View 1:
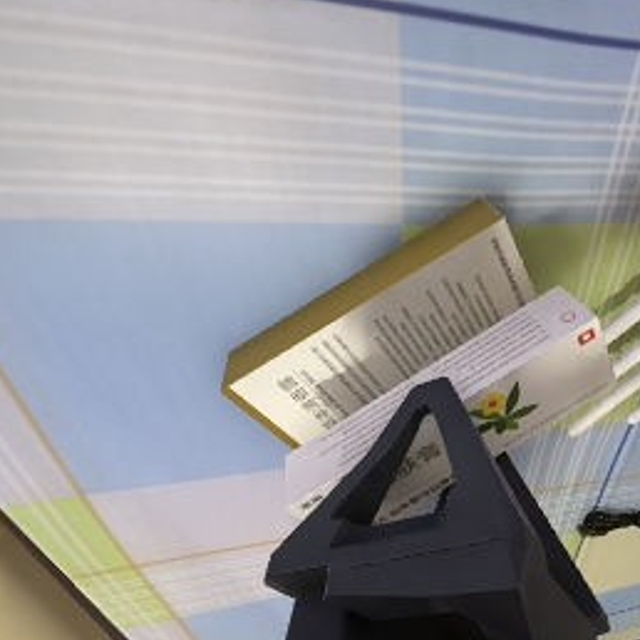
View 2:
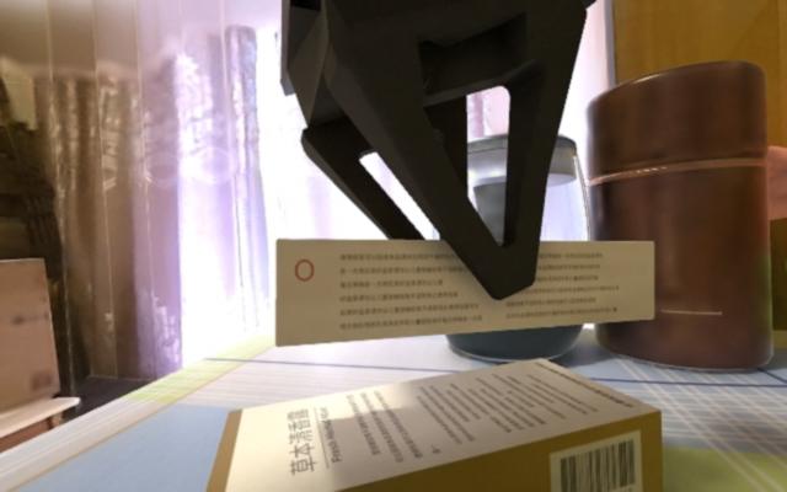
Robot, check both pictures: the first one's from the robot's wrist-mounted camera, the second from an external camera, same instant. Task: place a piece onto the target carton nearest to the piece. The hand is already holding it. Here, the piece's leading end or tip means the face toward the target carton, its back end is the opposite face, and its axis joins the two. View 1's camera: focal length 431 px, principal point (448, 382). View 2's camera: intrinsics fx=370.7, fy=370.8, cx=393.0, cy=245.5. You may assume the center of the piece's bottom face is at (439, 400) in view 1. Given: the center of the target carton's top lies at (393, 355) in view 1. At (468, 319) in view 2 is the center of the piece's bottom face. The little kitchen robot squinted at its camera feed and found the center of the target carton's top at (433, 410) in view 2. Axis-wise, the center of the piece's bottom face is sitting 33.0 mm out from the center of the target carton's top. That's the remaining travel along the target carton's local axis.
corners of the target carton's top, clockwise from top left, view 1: (217, 391), (505, 216), (548, 324), (308, 462)
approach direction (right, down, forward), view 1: [-0.26, -0.60, 0.76]
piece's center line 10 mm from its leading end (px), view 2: (468, 290)
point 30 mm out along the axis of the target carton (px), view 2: (429, 327)
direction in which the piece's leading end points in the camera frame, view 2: [0.00, 1.00, 0.00]
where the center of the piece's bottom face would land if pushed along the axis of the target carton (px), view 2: (472, 414)
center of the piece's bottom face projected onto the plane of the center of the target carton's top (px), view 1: (422, 355)

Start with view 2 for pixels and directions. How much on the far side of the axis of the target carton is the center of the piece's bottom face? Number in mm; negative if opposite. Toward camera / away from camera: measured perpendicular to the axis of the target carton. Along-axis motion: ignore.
-2.8

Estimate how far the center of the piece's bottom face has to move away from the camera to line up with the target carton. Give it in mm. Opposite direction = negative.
2.8

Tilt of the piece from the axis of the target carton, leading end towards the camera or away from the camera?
towards

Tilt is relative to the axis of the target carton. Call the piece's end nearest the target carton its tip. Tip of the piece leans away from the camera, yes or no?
No

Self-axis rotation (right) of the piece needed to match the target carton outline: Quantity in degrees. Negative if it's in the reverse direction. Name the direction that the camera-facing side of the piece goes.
0

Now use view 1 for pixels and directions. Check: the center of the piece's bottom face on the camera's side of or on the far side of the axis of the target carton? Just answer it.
far side

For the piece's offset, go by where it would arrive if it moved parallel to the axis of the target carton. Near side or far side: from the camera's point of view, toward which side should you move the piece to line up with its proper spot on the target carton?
Near side
